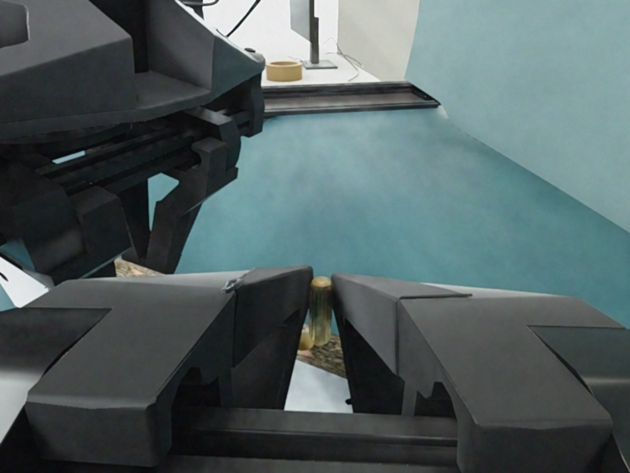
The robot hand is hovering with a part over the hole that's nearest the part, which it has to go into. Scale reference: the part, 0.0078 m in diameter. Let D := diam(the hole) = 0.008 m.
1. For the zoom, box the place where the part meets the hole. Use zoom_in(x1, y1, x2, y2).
zoom_in(260, 270, 380, 390)
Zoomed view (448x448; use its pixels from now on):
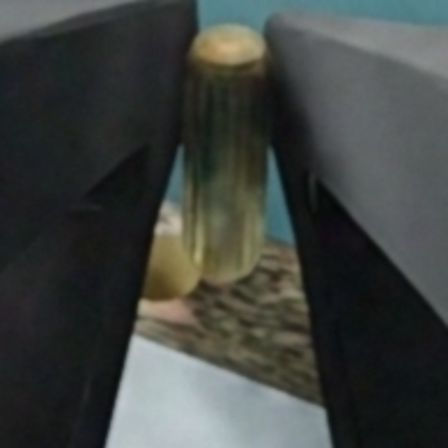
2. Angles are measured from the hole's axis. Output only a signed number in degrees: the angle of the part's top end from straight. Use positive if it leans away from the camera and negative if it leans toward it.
6.5
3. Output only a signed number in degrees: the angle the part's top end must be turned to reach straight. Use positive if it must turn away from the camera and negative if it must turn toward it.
-6.5
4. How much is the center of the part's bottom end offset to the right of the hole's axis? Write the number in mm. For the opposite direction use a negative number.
+6
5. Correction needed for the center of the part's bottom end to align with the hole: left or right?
left
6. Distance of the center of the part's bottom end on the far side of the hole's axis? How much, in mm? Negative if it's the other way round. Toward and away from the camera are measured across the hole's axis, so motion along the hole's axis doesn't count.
0
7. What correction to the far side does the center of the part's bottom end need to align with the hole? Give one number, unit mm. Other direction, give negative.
0
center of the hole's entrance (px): (158, 267)
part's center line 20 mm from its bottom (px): (228, 87)
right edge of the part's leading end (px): (260, 260)
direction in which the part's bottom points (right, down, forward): [-0.02, 0.89, 0.46]
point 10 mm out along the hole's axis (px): (156, 195)
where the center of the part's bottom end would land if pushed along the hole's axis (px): (221, 270)
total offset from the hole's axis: 6 mm
